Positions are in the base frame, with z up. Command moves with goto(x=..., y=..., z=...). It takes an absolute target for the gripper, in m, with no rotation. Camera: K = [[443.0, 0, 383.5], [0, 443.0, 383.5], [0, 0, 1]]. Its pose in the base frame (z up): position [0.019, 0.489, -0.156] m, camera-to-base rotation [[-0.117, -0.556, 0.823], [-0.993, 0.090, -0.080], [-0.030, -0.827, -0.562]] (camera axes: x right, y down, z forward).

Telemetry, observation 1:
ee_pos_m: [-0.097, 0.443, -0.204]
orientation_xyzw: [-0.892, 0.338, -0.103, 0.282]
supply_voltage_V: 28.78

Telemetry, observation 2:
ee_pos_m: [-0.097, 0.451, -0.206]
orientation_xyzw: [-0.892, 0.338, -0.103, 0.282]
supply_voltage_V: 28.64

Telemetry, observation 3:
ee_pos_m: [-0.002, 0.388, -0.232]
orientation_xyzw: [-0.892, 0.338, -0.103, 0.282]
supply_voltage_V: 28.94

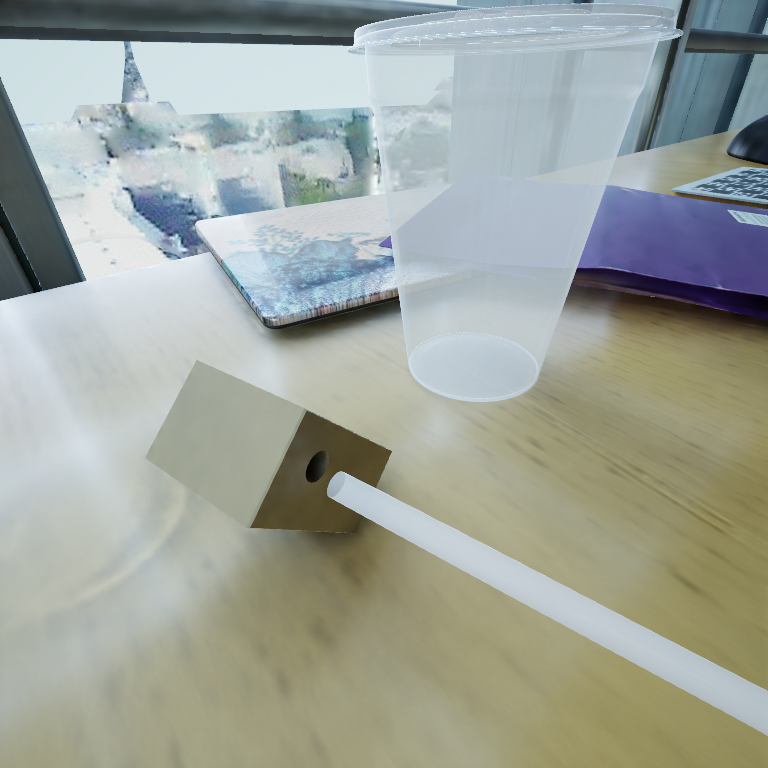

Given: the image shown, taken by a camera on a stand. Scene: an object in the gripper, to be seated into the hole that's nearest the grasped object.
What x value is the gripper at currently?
-0.002 m

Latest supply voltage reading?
28.94 V

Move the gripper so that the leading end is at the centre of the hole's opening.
goto(x=0.001, y=0.392, z=-0.229)

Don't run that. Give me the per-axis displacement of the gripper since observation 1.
[0.095, -0.055, -0.028]
